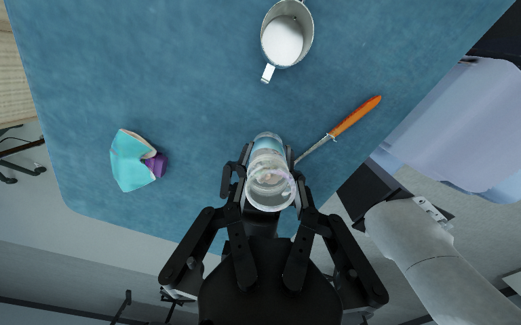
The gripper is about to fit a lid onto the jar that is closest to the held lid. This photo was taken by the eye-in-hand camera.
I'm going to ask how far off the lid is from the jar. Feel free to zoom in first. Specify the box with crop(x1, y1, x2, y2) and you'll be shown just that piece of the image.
crop(230, 130, 330, 230)
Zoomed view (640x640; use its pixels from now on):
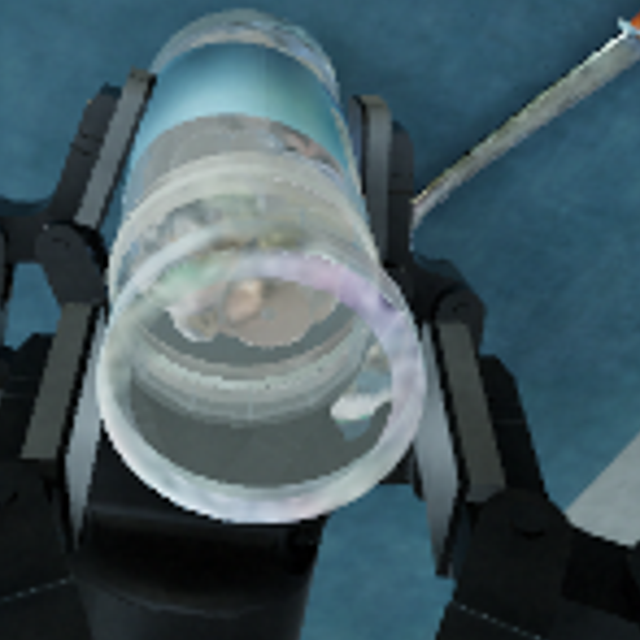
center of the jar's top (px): [247, 324]
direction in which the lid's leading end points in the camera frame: [0.05, -0.39, 0.92]
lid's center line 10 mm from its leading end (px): [260, 392]
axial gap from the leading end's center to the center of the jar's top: 14.3 mm
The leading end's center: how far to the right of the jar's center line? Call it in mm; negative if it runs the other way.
2.2
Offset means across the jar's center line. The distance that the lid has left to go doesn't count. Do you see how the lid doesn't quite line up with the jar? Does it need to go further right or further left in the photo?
It needs to go further left.
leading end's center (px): [259, 361]
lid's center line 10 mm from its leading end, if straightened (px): [260, 399]
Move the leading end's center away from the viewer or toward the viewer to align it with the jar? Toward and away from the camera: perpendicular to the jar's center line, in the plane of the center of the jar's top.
away
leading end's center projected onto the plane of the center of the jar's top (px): [259, 313]
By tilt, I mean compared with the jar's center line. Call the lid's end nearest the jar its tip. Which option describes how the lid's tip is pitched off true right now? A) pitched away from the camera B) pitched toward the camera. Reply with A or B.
A
